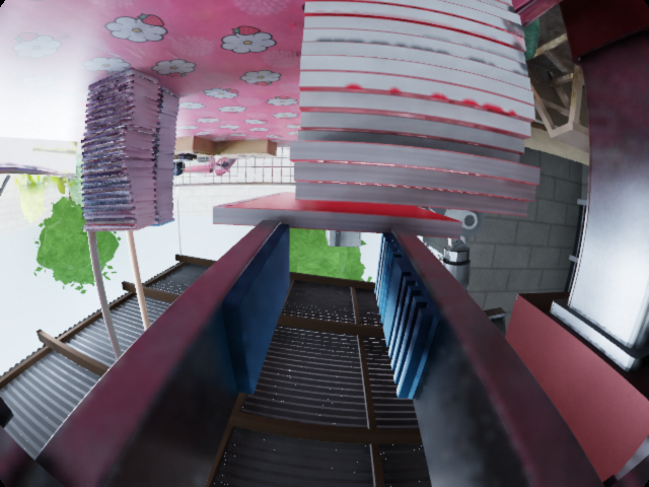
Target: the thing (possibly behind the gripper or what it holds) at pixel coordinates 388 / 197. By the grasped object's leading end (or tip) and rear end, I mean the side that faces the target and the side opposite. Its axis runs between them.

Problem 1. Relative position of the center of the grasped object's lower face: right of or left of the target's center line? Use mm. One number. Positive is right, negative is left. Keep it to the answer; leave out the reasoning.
-27.2
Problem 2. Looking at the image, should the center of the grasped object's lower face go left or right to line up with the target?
right
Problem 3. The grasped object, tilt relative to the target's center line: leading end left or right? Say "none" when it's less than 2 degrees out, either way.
none
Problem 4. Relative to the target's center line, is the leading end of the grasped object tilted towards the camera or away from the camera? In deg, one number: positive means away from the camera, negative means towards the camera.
0
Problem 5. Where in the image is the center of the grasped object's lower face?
[336, 199]
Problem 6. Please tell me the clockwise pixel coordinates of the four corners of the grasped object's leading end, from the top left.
[212, 206], [283, 191], [387, 197], [462, 221]
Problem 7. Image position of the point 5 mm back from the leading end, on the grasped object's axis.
[336, 208]
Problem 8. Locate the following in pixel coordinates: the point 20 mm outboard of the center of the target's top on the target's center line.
[385, 233]
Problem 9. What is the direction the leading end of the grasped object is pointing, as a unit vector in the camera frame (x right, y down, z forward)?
[0.05, -0.97, -0.22]
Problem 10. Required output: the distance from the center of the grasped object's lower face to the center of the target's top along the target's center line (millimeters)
2.6 mm
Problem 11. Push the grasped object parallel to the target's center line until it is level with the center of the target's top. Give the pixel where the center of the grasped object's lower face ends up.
[336, 194]
